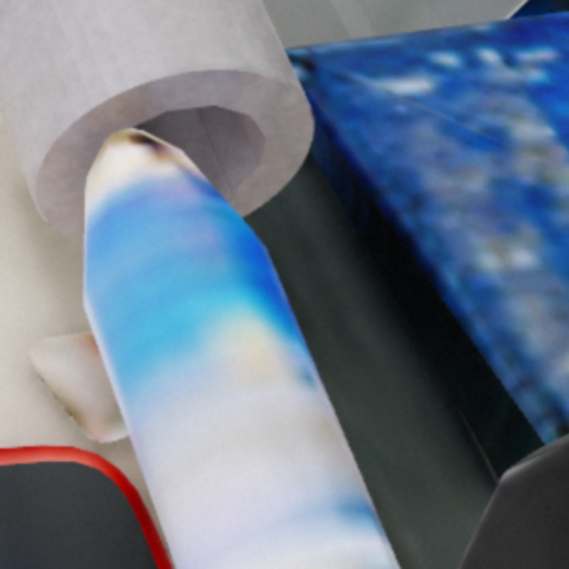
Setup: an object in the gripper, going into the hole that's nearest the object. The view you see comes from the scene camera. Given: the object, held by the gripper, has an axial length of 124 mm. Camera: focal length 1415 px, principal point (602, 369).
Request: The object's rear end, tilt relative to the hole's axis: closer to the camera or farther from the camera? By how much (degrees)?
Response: Closer, 1°
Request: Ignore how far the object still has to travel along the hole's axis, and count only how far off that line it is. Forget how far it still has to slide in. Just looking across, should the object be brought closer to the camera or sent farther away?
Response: farther away
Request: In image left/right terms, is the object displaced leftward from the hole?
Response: Yes
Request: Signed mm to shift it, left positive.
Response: -5.7 mm
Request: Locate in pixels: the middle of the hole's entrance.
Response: (179, 164)
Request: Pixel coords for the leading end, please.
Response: (125, 142)
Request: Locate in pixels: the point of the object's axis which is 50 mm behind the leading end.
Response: (247, 458)
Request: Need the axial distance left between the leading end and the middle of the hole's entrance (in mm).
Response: 0.8 mm
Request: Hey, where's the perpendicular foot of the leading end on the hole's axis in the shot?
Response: (181, 169)
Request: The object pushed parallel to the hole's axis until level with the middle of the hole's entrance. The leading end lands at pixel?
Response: (123, 138)
